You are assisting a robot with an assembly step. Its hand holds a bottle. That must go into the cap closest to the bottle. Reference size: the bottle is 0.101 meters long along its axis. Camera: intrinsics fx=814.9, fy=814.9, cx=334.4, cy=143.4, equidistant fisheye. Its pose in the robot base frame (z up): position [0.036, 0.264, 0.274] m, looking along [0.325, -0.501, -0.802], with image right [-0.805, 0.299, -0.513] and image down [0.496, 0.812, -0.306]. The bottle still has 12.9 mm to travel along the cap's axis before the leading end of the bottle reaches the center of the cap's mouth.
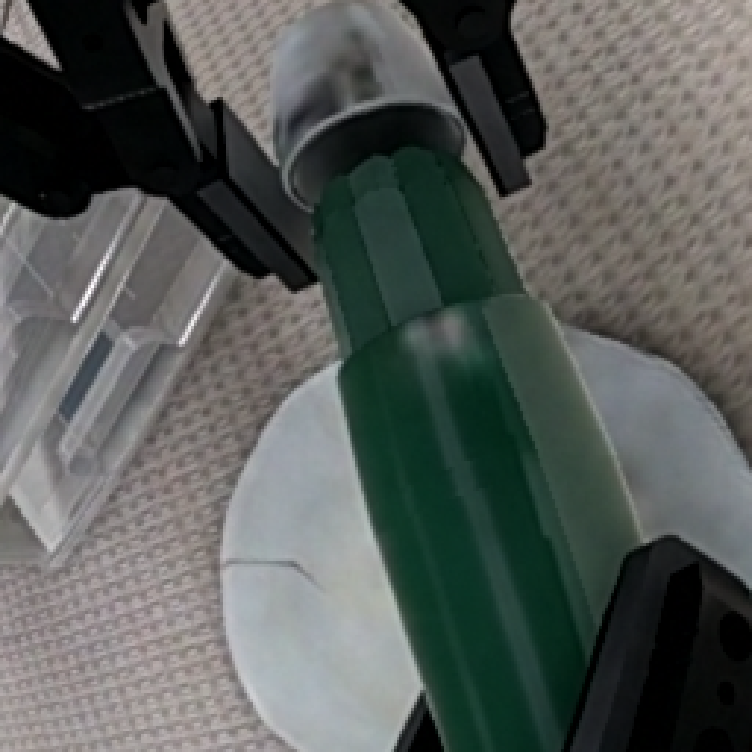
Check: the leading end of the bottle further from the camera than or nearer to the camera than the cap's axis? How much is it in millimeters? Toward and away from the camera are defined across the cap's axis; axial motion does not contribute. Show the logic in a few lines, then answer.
Leading end at (391, 196), cap at (378, 162)
Gap along the axis ≈ 12.9 mm
Pushed straight in, it lands at (372, 141)
Its miss has a component of 22.2 px nearer to the camera
Scale that way ≈ 2.93 px/mm
Offset = 22.2 / 2.93 = 7.6 mm
So: nearer, 7.6 mm

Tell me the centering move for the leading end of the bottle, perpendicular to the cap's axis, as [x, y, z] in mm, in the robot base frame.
[2.9, 0.8, -7.0]

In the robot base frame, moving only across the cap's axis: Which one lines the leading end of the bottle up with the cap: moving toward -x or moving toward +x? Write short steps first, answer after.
Move to the right ≈ -0.3 mm, along [-0.94, 0.04, -0.35]
Move further from the camera ≈ 7.6 mm, along [0.35, 0.11, -0.93]
x: -0.3 × -0.94 + 7.6 × 0.35 = 2.9 mm
So: +x

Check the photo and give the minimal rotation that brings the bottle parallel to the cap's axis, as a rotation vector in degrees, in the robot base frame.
[1, 0, 0]

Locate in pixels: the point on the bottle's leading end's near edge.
(376, 151)

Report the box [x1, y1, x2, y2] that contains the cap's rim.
[294, 105, 460, 212]
